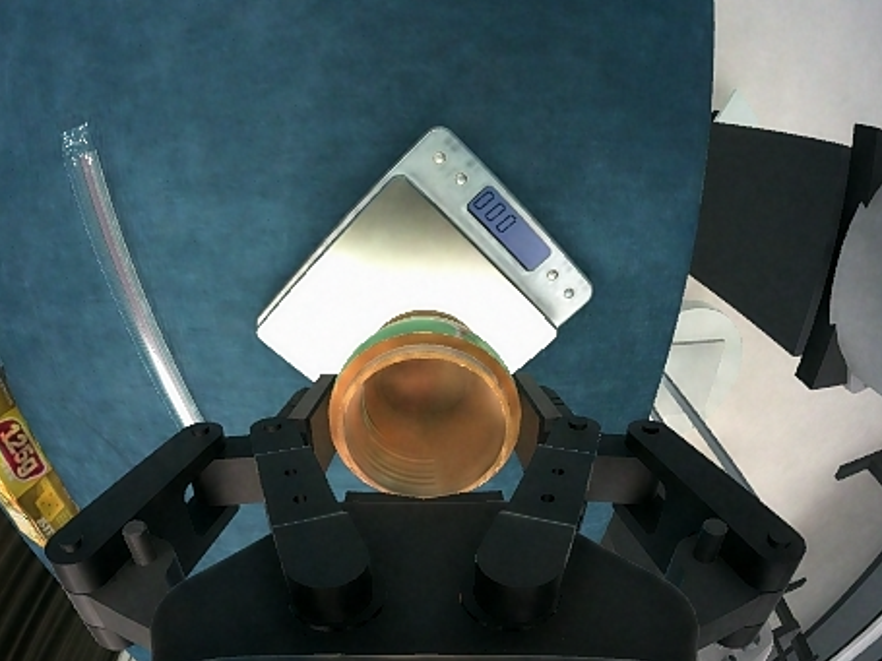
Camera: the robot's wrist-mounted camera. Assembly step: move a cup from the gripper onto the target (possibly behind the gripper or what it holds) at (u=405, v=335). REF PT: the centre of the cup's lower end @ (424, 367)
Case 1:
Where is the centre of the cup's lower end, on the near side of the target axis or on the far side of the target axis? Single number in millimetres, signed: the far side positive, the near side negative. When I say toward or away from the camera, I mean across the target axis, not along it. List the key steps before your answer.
Leading end at (424, 367), target at (405, 335)
Gap along the axis ≈ 19.9 mm
Pushed straight on, it lands at (424, 343)
Its miss has a component of 7.8 px to the far side
Scale that way ≈ 2.04 px/mm
Offset = 7.8 / 2.04 = 3.8 mm
=> 3.8
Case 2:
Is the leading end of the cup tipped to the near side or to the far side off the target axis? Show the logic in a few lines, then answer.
If it were straight, the cup would be seen about 32° from end-on
It's seen about 22° from end-on
Its back end leans 32 - 22 = 10° to the near side, so its leading end points to the far side
=> far side
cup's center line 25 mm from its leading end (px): (424, 394)
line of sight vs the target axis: 28°
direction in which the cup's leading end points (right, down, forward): [0.00, -0.25, 0.97]
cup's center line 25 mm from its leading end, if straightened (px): (425, 406)
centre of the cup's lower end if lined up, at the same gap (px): (404, 359)
